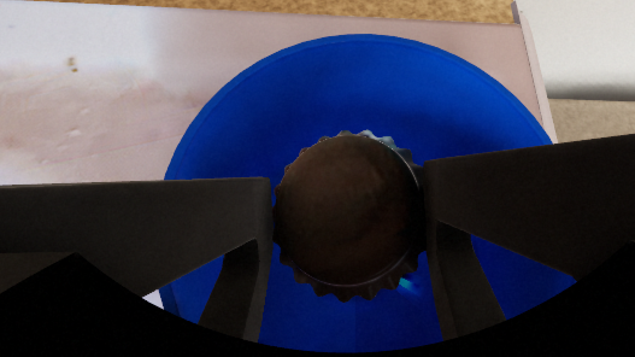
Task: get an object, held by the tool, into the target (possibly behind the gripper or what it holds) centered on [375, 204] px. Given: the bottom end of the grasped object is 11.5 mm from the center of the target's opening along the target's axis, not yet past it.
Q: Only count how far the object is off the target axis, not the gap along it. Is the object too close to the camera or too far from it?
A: Too close
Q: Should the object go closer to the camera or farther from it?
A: Farther
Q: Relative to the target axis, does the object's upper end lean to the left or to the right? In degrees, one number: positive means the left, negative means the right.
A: 13.1
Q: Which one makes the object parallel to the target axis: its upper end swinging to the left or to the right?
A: Right
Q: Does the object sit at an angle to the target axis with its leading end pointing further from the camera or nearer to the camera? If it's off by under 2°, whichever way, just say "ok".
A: Further
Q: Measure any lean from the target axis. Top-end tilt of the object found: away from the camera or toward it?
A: The top end is tilted 10.5° toward the camera.
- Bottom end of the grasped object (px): [350, 209]
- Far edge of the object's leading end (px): [372, 130]
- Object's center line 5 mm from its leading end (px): [345, 204]
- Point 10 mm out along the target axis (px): [380, 189]
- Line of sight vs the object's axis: 15.8°
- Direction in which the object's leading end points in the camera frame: [0.20, 0.40, 0.90]
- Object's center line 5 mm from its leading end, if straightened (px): [352, 202]
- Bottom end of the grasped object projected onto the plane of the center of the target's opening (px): [346, 225]
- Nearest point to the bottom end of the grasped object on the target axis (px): [381, 186]
